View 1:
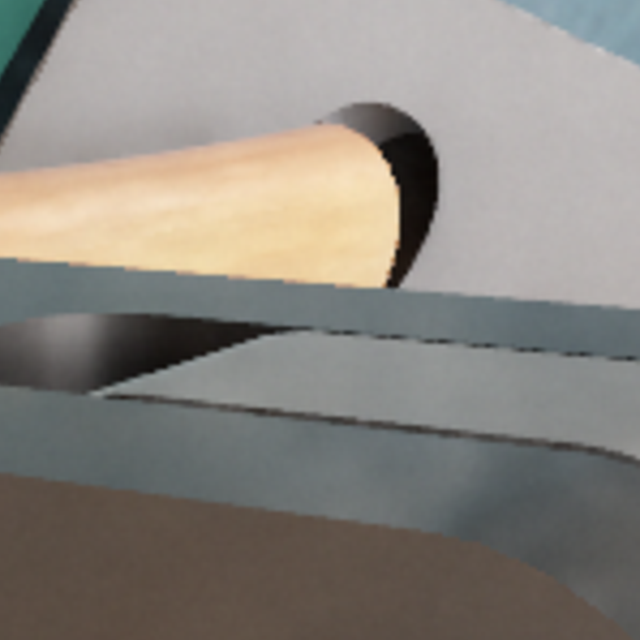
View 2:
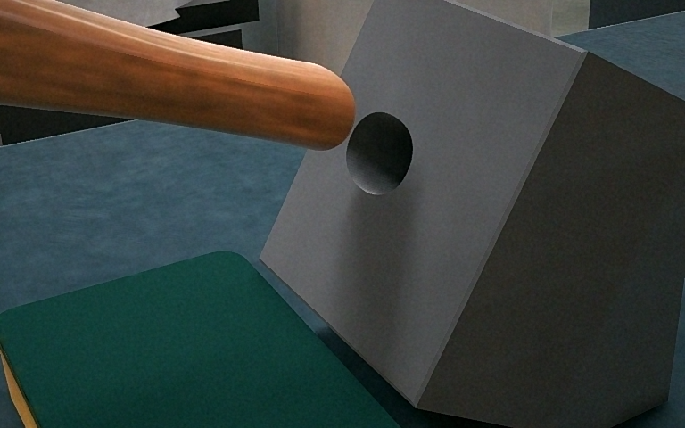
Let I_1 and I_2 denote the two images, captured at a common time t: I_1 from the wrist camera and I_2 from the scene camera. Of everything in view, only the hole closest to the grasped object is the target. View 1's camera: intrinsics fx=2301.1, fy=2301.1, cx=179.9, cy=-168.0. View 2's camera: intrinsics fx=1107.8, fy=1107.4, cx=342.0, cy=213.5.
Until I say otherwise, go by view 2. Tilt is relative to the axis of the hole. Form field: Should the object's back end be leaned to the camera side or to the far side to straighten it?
The back end should be leaned 15.5° to the far side.
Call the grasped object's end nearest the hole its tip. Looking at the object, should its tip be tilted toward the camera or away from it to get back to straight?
toward
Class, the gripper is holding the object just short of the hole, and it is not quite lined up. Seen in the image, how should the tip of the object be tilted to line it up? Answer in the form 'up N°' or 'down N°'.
down 7.2°
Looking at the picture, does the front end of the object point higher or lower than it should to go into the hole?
higher
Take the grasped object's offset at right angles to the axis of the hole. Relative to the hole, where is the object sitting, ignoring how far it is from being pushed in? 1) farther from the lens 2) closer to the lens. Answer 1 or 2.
2
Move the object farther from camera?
Yes
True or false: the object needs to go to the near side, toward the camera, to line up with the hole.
False
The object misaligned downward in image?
No
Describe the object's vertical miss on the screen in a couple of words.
Too far up
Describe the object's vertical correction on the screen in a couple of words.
Move it down
